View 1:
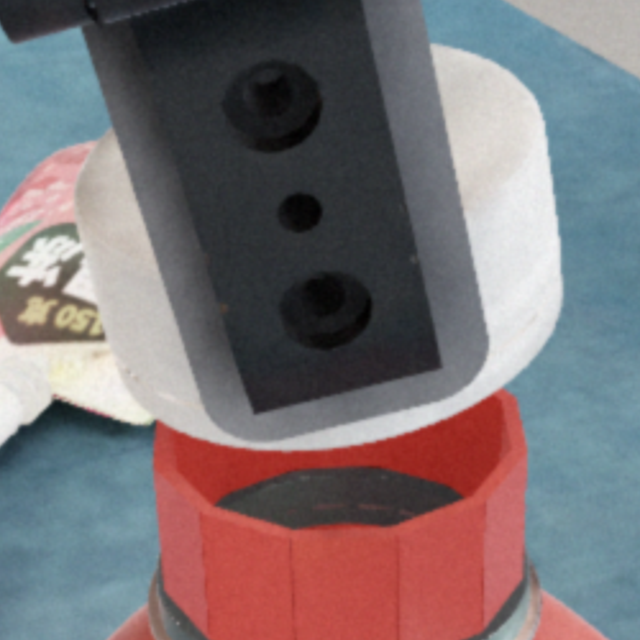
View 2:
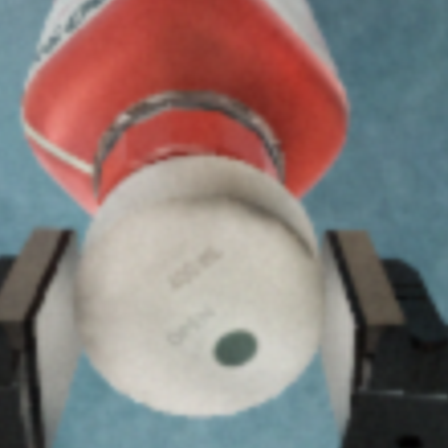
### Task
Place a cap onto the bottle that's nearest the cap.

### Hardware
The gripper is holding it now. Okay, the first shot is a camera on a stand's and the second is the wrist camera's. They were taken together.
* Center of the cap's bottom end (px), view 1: (334, 315)
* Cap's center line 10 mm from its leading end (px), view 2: (200, 292)
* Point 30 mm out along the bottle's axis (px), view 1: (328, 129)
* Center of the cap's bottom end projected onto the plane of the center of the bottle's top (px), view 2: (199, 229)
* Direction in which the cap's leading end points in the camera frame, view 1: [0.20, 0.78, 0.60]
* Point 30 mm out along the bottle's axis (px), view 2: (195, 330)
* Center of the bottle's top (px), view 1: (336, 431)
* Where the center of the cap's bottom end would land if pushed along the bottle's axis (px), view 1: (337, 422)
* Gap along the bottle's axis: 0.0113 m
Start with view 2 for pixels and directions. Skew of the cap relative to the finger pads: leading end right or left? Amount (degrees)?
0 degrees
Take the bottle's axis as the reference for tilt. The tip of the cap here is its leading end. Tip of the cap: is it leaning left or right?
Right.
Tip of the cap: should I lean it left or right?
Left.
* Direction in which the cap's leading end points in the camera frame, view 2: [-0.01, -0.26, 0.97]
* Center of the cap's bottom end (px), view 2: (201, 264)
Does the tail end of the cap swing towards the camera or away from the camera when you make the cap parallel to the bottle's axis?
Away
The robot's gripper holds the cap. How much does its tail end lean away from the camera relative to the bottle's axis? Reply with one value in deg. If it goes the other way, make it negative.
-8
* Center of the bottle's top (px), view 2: (190, 228)
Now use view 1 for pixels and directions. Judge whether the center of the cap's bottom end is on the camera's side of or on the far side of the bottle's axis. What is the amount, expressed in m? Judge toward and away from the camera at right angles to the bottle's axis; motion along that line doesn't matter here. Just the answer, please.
0.0016 m to the far side
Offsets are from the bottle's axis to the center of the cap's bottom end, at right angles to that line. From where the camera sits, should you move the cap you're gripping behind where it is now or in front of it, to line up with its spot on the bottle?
In front
